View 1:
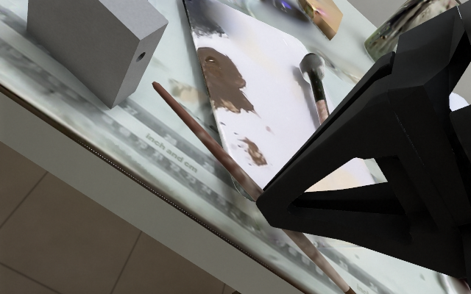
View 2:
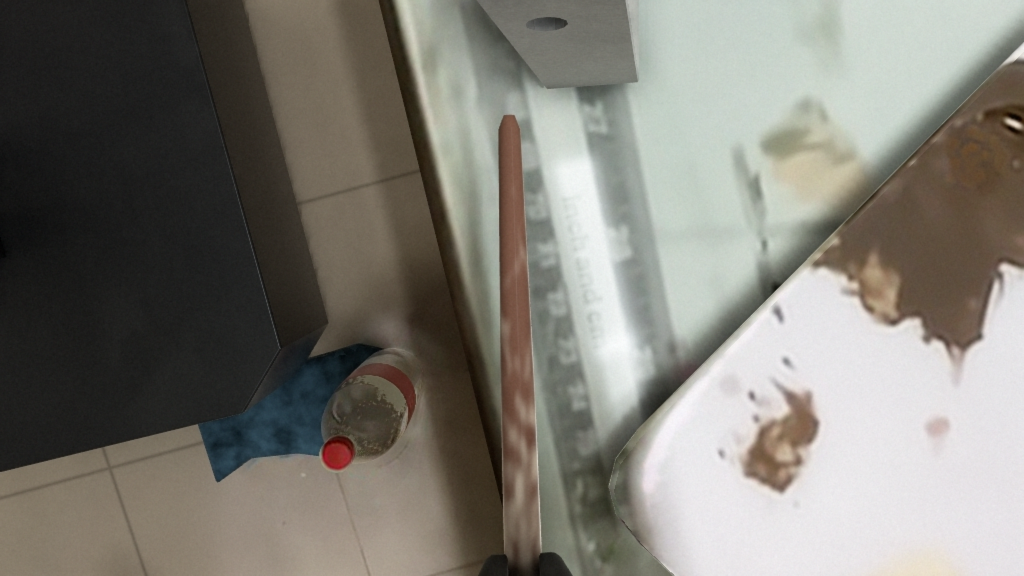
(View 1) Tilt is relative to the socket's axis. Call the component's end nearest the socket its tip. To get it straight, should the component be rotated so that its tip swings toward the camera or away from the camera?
Away from the camera
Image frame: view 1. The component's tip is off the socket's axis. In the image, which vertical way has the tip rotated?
Up
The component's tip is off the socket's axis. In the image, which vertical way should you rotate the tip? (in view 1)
Down
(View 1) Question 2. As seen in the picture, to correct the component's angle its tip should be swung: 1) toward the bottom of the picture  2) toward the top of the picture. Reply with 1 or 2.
1
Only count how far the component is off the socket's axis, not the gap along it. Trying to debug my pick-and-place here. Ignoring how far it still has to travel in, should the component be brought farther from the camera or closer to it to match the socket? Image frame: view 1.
Farther
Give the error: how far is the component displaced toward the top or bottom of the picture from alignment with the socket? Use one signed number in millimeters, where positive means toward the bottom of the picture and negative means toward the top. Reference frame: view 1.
+4.2 mm
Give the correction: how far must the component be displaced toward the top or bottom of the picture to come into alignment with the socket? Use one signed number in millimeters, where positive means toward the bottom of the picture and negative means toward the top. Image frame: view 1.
-4.2 mm
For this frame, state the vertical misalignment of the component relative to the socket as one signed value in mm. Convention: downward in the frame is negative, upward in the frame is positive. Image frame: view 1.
-4.2 mm
